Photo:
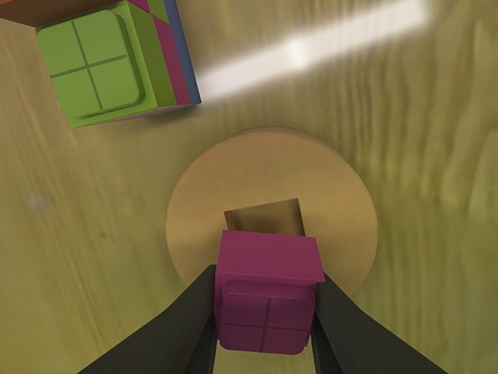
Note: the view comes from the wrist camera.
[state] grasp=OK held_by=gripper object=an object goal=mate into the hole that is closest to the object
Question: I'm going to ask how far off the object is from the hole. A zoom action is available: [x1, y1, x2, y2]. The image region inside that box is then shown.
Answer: [150, 130, 380, 360]
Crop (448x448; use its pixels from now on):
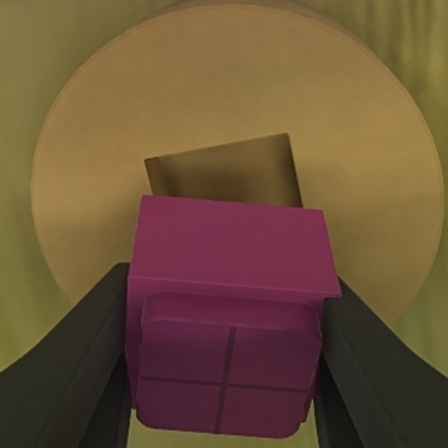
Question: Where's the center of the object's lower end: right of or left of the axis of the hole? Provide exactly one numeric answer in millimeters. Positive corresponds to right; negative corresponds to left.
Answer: 0
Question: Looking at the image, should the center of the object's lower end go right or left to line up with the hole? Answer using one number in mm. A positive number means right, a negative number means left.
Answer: 0
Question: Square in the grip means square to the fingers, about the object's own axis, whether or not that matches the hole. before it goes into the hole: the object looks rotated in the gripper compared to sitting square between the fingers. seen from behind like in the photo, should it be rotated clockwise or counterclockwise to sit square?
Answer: counterclockwise
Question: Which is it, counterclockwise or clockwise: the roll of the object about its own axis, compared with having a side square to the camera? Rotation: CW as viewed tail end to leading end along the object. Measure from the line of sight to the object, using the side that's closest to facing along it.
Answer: clockwise
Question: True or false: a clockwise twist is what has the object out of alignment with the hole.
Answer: True
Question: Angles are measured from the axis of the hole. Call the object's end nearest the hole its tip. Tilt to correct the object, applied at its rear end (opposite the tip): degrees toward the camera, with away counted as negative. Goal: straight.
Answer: 14°
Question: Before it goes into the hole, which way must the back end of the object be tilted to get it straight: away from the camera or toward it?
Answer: The back end must be tilted 14° toward the camera.
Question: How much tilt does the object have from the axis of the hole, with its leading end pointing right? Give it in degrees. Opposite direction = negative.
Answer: -5
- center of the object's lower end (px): (223, 269)
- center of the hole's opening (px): (230, 213)
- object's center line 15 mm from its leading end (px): (223, 334)
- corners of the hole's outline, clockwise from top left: (143, 159), (288, 132), (315, 266), (177, 287)
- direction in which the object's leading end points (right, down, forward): [0.03, -0.51, 0.86]
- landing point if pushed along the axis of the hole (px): (230, 211)
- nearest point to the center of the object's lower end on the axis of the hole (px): (223, 271)
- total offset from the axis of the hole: 0 mm
